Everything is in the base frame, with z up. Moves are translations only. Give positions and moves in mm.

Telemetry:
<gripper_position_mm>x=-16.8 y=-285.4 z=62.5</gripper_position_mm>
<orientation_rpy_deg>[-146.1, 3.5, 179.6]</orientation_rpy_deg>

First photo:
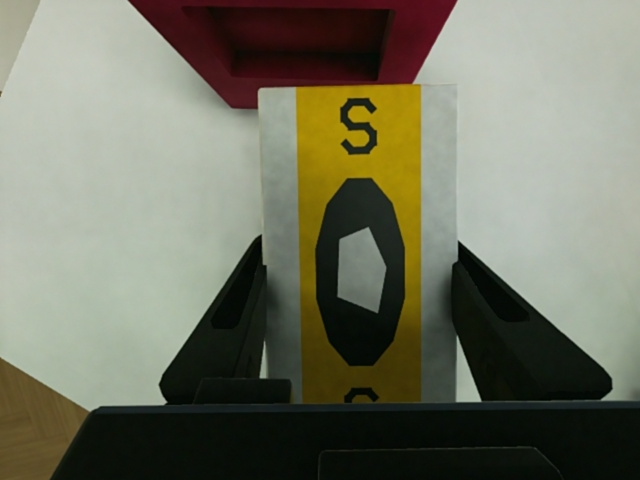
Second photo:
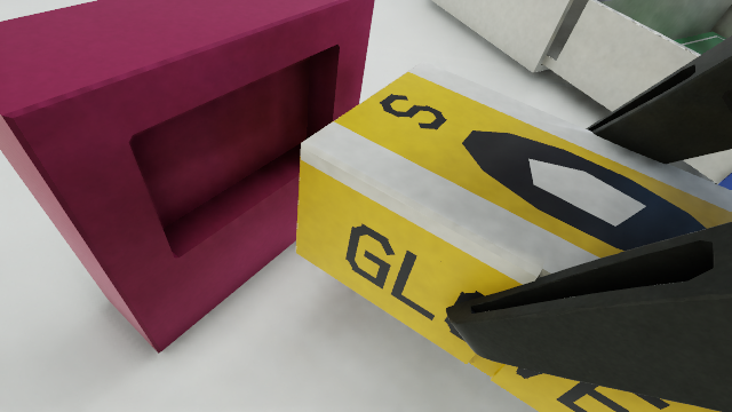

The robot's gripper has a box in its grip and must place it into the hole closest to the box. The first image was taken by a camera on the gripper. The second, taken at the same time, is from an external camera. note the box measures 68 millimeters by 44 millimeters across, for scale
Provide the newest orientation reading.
[-146.1, 3.5, 179.6]
